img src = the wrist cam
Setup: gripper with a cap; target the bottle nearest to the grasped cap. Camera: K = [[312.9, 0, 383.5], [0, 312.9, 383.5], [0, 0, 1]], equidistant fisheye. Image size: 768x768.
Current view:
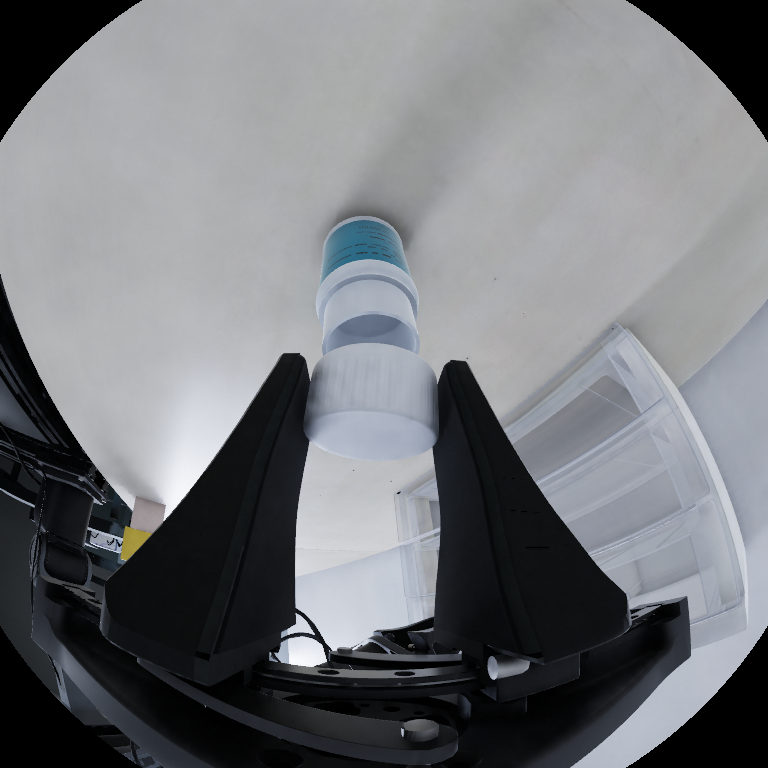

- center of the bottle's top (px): (371, 349)
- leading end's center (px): (374, 382)
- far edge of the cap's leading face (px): (377, 411)
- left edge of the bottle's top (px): (322, 354)
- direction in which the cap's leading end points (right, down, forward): [0.04, -0.84, 0.54]
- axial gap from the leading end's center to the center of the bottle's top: 12.8 mm
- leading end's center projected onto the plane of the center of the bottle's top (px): (371, 350)
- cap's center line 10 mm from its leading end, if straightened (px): (377, 411)
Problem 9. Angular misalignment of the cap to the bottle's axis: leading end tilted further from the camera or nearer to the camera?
nearer
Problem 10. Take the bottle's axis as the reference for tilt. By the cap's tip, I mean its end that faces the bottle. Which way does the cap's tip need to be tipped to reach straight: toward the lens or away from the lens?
Away from the lens, by 6°.
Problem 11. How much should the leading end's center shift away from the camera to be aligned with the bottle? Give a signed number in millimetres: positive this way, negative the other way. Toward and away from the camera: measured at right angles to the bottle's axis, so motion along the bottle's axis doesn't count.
-0.4
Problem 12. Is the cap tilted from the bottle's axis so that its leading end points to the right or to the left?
right
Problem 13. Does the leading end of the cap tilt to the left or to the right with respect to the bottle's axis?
right
